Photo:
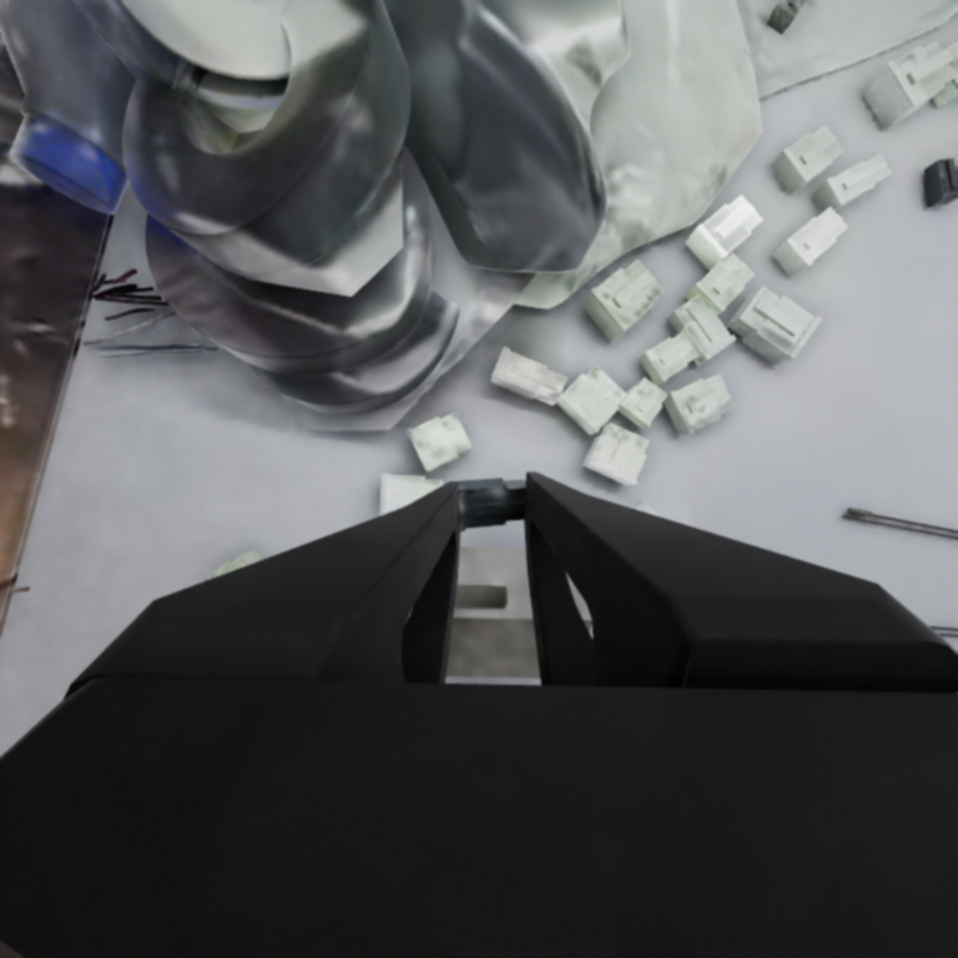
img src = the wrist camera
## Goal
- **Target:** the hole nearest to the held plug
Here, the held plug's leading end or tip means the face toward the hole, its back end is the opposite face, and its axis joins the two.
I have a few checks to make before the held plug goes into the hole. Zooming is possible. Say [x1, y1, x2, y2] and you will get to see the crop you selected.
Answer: [380, 440, 610, 670]
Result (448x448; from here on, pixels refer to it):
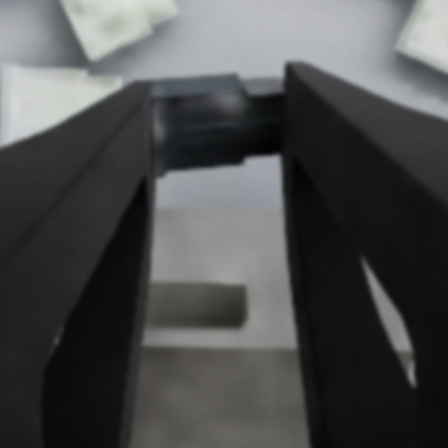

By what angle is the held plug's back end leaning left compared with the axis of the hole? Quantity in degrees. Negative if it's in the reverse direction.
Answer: 1

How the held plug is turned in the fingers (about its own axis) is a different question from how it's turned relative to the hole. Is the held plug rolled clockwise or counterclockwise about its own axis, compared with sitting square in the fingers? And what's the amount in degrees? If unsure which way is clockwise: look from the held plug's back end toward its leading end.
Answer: 12° counterclockwise

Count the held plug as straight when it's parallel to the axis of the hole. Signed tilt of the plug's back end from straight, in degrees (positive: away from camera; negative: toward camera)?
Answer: +4°

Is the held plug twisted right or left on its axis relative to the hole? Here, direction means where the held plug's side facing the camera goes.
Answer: Right

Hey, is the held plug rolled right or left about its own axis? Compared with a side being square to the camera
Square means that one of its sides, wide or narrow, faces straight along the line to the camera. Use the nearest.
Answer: Right
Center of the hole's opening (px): (177, 304)
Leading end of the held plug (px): (216, 160)
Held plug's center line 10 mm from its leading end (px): (218, 97)
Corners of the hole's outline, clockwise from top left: (111, 280), (246, 283), (249, 330), (104, 327)
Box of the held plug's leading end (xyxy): [147, 143, 284, 178]
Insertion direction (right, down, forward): [-0.02, 0.87, 0.50]
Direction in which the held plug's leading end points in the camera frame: [-0.01, 0.90, 0.43]
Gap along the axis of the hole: 2.85 cm
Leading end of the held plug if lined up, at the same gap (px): (179, 159)
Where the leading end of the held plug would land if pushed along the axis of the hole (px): (211, 304)
